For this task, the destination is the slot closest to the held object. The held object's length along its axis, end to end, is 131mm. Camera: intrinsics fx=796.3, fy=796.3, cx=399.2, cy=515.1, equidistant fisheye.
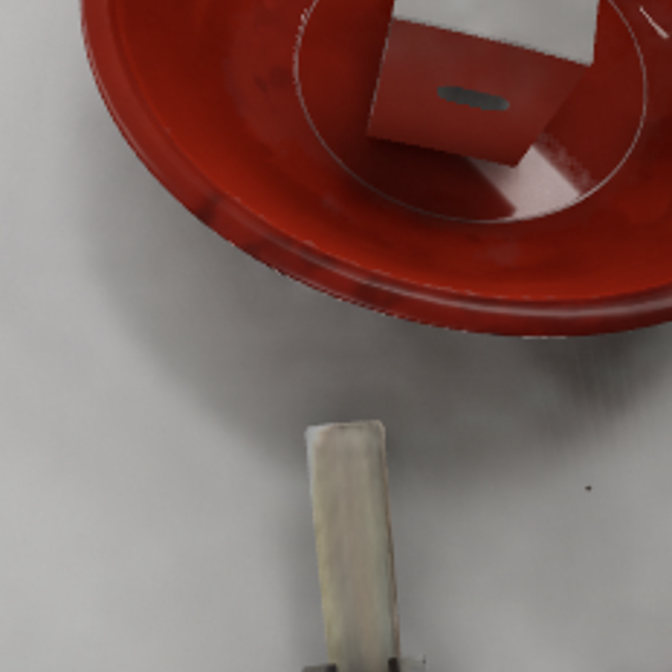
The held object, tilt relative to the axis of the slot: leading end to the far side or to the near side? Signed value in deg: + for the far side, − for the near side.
-0.6
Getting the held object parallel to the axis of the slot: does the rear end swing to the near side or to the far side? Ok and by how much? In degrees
Near side, 0.6°
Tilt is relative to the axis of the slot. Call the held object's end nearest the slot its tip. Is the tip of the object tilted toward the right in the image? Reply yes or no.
no
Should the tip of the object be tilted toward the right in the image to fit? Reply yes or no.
yes
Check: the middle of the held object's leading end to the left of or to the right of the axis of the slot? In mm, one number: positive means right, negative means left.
-13
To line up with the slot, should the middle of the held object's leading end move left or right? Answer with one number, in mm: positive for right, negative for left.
13
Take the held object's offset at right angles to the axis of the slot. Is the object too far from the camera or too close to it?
Too close to the camera, by 5 mm.
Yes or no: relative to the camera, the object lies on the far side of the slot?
No
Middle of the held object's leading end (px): (344, 423)
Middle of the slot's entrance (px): (472, 98)
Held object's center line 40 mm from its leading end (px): (364, 647)
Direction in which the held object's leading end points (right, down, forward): [-0.09, -1.00, -0.04]
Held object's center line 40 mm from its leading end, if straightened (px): (307, 645)
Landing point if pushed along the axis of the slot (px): (408, 74)
